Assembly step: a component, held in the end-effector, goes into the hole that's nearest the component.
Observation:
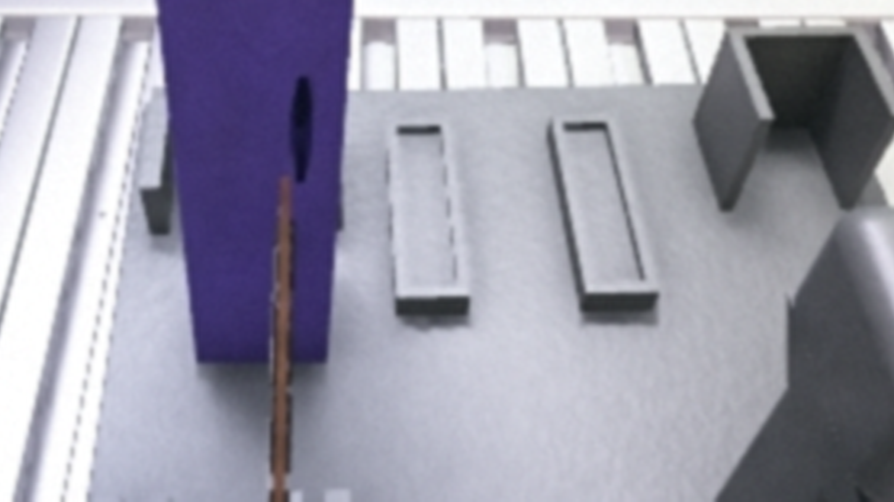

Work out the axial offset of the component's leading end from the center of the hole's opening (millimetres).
17 mm
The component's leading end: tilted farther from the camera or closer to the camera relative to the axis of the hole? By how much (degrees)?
Closer, 20.7°
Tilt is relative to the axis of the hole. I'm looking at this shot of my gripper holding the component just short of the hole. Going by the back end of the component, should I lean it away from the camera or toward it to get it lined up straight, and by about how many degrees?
Toward the camera, 20.7°
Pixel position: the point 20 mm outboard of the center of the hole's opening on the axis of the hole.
[300, 224]
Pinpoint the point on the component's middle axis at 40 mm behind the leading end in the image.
[280, 451]
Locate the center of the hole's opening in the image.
[301, 132]
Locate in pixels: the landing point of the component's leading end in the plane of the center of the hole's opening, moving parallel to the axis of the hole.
[287, 122]
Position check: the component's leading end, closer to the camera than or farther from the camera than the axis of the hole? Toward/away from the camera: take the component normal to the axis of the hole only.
Closer
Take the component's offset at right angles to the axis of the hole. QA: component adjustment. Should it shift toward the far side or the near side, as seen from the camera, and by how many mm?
Far side, 3 mm
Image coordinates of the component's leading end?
[286, 199]
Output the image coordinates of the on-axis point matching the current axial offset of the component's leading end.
[300, 209]
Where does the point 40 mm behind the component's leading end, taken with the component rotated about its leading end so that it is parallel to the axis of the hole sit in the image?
[281, 428]
